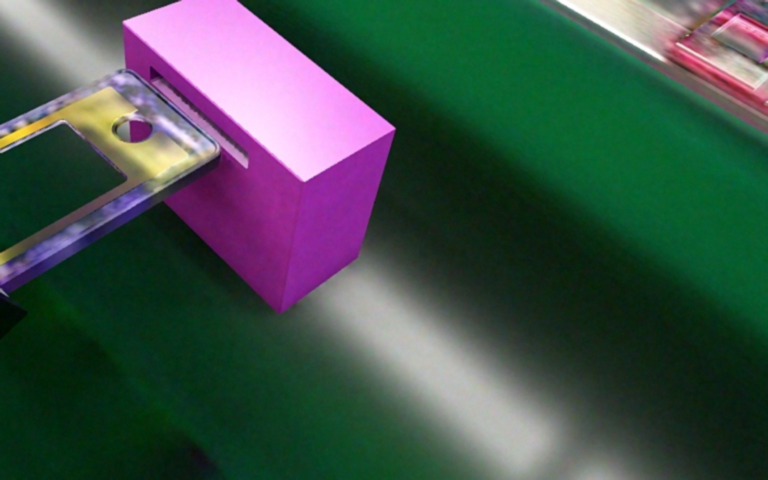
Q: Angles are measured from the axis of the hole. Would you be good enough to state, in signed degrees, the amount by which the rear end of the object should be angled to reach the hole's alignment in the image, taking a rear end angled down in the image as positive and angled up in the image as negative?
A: -3°

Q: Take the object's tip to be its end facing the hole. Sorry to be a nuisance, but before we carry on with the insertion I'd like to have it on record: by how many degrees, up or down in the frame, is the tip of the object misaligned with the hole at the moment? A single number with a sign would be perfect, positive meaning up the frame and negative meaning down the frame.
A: +3°

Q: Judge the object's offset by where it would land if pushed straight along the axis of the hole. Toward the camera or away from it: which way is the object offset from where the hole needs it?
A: Away

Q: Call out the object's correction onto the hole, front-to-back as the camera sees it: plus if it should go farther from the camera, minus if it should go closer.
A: -1.4 mm

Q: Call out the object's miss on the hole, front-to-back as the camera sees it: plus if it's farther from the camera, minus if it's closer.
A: +1.4 mm

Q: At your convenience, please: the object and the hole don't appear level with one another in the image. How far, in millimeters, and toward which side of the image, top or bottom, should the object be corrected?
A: Toward the bottom, 4.2 mm
